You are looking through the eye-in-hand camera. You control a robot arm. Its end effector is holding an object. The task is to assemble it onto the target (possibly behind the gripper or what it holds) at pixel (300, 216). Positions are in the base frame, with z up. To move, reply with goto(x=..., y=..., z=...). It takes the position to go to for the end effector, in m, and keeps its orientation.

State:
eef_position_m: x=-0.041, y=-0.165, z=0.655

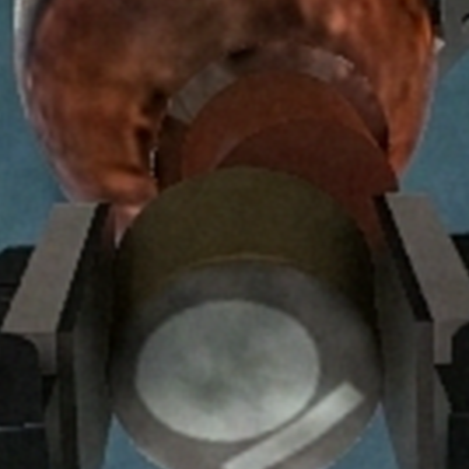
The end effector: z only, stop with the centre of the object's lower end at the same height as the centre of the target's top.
goto(x=-0.041, y=-0.165, z=0.651)
